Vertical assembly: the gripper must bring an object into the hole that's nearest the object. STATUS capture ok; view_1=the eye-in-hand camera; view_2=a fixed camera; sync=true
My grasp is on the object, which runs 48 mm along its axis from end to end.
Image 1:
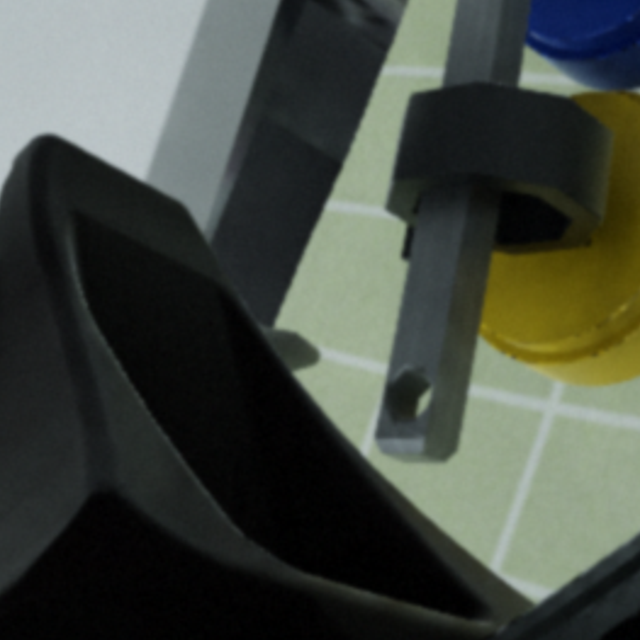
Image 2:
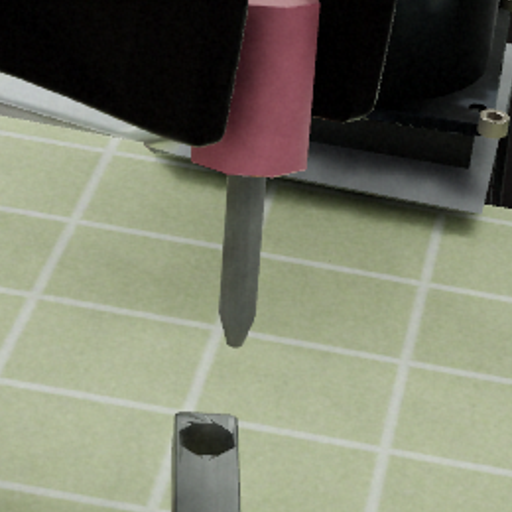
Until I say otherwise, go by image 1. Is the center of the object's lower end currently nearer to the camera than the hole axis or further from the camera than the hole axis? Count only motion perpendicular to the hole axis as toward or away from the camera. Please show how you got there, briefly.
Image 1: leading end at x=315, y=356, hole at x=407, y=394
Image 2: leading end at x=234, y=346, hole at x=206, y=439
Let g be the gap along the axis, d the offset away from image 1's camera, and s the offset downward in image 1
s ≈ 0.7 mm
In image 1 it looks 12.4 mm out along the axis: 0.67 g + 0.74 d = 12.4
In image 2 it looks 12.9 mm out along the axis: 0.82 g - 0.16 d + 0.55 s = 12.9
Solving: g = 15.7 mm, d = 2.5 mm
Answer: further

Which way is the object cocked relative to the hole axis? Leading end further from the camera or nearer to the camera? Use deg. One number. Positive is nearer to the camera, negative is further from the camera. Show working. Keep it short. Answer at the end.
Leading end at x=315, y=356
10 mm back along its center line: x=259, y=347
If it were straight, that would be at x=261, y=330
The difference has a component of 4.9 px nearer to the camera
At about 5.6 px/mm, that's 4.9 / 5.6 = 0.9 mm
Its tail end leans asin(0.9 / 10) = 5° that way, so its leading end points further from the camera
Answer: -5

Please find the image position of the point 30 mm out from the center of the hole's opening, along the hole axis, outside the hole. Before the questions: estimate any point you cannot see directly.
x=252, y=320

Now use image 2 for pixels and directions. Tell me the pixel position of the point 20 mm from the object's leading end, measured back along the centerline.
x=244, y=204

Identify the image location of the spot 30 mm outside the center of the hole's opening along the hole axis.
x=225, y=253

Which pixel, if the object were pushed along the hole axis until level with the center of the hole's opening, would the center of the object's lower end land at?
x=224, y=441

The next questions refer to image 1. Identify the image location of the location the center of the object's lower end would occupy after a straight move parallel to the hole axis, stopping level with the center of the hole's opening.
x=393, y=393
